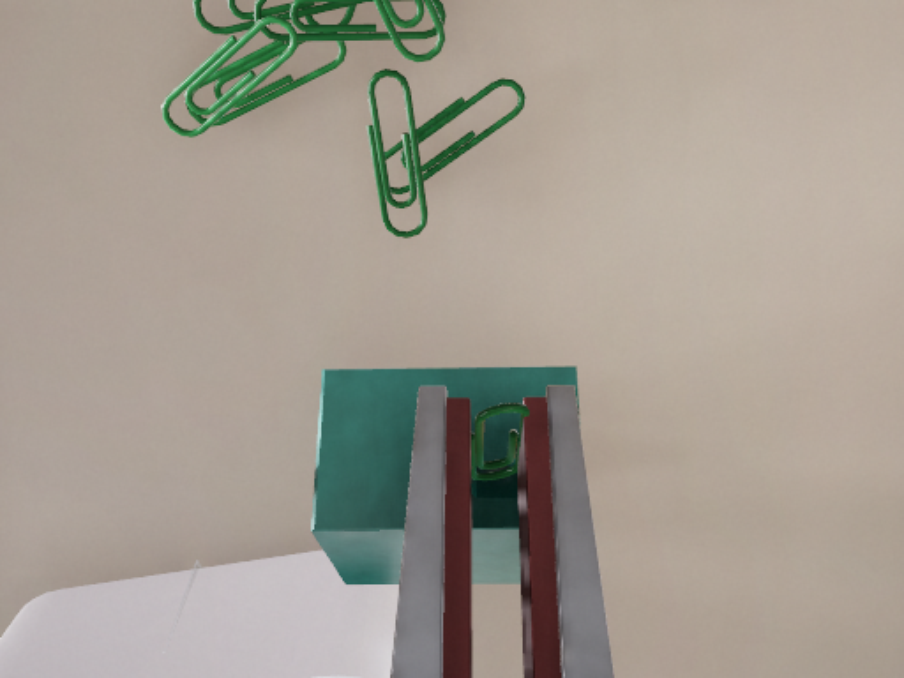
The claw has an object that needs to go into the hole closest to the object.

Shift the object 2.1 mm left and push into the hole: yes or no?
No. That move goes the wrong way. Twist the object 10 degrees clockwise, as seen from its tail end. Shift the object 2.1 mm right. Then slide it straight in.
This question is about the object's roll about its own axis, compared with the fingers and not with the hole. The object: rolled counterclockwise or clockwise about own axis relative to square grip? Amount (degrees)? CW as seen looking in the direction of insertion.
10 degrees counterclockwise
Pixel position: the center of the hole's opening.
(508, 481)
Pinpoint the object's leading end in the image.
(495, 476)
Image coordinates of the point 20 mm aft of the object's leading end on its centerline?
(497, 433)
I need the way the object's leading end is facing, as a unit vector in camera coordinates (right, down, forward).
[0.03, 0.41, 0.91]
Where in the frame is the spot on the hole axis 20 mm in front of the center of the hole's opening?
(511, 435)
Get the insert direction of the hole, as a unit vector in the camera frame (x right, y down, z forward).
[0.04, 0.44, 0.90]
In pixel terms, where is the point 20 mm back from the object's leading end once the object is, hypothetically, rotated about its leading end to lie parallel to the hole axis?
(495, 429)
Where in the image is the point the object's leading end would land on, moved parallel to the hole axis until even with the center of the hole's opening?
(495, 481)
